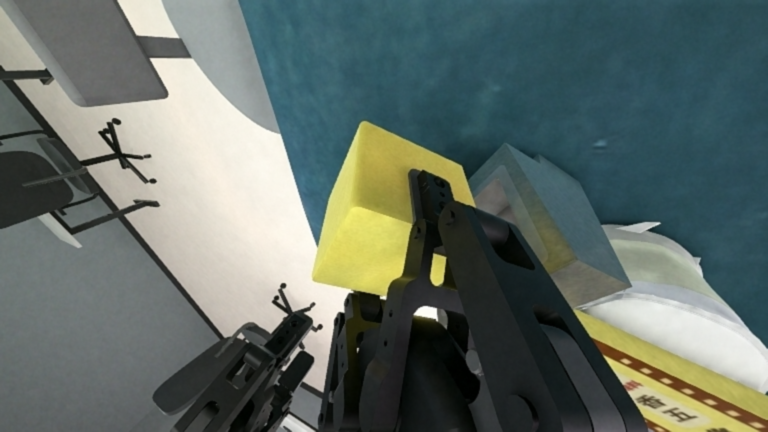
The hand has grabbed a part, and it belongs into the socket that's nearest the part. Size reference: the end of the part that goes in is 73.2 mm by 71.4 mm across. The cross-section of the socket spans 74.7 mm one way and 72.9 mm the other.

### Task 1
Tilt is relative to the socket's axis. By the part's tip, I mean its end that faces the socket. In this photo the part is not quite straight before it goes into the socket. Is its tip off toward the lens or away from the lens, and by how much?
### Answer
Away from the lens, 4°

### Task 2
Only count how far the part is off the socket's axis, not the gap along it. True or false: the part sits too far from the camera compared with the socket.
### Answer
False

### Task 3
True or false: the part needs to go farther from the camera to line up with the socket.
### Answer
True

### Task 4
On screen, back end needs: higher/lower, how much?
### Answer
Higher, 3°

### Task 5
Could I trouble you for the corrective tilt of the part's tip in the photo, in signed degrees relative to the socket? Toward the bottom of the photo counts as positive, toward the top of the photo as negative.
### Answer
+3°

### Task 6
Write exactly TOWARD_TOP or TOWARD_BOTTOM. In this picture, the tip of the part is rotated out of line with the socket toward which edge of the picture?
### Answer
TOWARD_TOP

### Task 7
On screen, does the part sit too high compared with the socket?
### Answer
No

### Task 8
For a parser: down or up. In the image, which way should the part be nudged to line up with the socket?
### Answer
up

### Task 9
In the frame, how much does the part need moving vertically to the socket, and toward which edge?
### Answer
7 mm, toward the top edge
